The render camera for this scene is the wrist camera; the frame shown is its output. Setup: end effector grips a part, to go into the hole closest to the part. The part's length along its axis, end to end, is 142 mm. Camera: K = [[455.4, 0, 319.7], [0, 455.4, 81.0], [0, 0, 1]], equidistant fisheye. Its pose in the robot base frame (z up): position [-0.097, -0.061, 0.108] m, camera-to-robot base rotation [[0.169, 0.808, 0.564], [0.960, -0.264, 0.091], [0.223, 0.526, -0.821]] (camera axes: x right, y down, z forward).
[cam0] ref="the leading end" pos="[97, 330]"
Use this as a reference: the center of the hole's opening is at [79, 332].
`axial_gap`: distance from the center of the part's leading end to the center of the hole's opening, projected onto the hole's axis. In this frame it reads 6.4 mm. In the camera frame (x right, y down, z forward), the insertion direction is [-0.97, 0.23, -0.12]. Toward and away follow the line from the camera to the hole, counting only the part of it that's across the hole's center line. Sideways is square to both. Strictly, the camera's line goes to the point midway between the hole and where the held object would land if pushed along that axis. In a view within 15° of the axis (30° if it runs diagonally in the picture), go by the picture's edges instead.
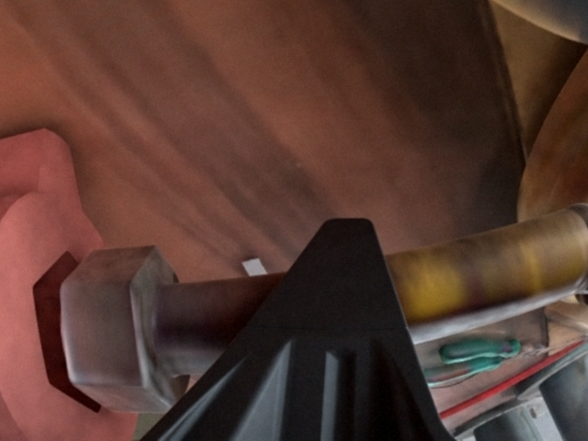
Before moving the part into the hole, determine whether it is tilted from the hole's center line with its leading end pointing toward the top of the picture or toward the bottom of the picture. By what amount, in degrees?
6 degrees up
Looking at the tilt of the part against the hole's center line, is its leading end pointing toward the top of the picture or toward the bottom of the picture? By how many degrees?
6 degrees up
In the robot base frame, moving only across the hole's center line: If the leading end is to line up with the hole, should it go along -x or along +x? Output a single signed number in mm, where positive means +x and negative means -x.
+1.6
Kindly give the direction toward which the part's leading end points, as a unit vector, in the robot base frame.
[-0.09, -0.99, -0.09]
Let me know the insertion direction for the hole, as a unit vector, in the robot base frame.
[-0.04, -1.00, 0.00]
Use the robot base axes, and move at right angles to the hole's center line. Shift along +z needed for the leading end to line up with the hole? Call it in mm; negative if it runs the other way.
-1.1
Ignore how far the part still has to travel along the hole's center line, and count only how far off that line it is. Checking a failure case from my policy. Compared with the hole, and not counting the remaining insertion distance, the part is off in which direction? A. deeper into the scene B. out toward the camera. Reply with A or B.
B
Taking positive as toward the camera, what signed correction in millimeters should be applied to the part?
-1.9 mm
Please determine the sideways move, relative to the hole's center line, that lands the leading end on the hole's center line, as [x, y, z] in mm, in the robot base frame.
[1.6, -0.1, -1.1]
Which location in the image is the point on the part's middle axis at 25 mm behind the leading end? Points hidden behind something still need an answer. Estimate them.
[190, 328]
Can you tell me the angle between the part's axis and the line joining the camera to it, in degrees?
62
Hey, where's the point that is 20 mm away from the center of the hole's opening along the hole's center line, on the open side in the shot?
[148, 324]
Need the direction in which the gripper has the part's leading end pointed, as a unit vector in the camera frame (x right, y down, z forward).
[-0.99, 0.15, -0.07]
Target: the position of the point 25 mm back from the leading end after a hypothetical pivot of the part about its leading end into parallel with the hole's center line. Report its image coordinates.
[188, 318]
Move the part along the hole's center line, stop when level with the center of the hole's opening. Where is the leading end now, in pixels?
[76, 332]
